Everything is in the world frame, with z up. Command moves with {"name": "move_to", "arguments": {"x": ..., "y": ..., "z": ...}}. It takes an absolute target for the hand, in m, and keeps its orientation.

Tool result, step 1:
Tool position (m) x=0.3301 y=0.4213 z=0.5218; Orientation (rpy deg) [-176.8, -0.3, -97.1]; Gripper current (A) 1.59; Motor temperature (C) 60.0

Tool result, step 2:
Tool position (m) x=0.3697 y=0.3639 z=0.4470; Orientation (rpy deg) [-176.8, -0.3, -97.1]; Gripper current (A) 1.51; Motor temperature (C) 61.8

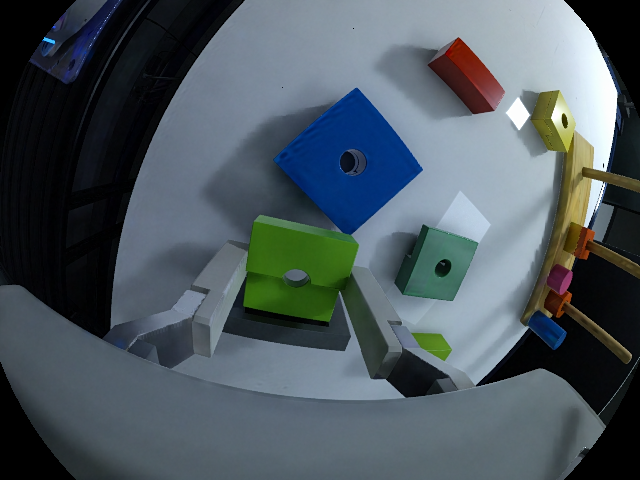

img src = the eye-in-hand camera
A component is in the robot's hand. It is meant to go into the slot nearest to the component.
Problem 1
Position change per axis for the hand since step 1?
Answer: x=0.0396 y=-0.0574 z=-0.0748
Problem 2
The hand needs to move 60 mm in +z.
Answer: {"name": "move_to", "arguments": {"x": 0.3697, "y": 0.3639, "z": 0.5070}}
